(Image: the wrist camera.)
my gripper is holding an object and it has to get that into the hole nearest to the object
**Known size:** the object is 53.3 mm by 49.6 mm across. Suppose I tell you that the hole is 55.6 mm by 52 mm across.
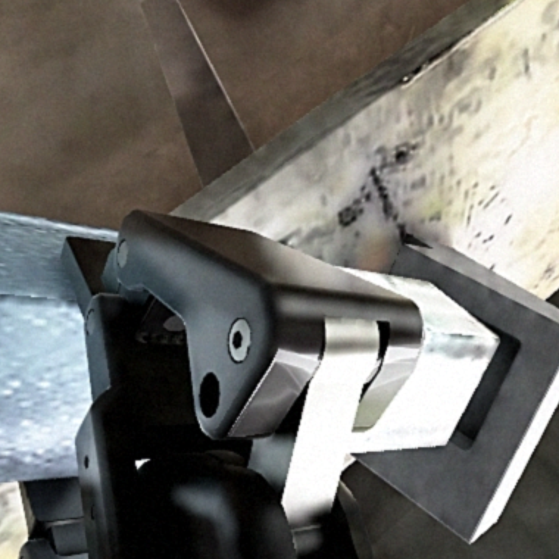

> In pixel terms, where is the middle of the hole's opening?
x=445, y=368
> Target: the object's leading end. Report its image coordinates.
x=434, y=360
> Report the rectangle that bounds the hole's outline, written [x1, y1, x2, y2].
[377, 287, 523, 453]
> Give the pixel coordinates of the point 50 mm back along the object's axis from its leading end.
x=343, y=356
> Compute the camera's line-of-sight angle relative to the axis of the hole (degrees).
25°
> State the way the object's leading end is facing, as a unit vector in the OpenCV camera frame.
[0.75, 0.10, 0.65]
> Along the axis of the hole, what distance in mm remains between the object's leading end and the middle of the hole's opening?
13.4 mm
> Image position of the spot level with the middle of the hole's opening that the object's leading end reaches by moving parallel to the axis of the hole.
x=447, y=358
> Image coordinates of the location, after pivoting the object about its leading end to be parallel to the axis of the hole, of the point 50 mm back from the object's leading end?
x=374, y=371
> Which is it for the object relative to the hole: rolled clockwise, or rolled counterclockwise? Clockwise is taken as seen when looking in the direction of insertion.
Clockwise
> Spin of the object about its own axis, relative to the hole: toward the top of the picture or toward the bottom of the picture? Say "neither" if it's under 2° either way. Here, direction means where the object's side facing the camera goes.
Down
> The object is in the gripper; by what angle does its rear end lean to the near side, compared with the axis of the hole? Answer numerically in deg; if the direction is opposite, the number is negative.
-16
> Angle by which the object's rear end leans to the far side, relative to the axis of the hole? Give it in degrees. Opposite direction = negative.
16
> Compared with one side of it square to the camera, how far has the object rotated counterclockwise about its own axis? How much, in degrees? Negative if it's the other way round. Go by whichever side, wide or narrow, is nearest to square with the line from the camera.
-32
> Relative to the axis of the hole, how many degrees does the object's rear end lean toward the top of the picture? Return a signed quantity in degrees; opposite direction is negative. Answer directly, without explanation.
9
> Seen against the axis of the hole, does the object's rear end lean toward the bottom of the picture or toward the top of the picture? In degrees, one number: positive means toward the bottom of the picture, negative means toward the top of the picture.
-9
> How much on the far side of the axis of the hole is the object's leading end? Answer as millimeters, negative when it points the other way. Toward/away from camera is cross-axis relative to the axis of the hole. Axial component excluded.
-2.0
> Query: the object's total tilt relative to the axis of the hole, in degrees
19°
